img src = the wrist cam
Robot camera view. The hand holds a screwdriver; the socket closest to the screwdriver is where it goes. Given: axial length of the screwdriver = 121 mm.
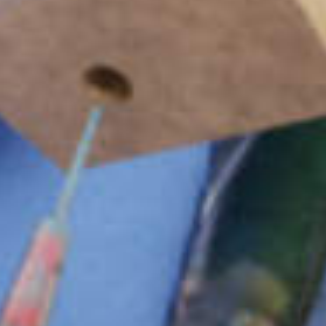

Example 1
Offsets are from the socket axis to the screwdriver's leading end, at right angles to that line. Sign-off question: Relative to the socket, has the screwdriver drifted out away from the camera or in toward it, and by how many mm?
Out away from the camera, 3 mm
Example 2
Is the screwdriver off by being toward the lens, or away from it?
Away from the lens, 3 mm.
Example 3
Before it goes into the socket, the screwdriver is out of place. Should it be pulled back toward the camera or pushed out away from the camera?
Pulled back
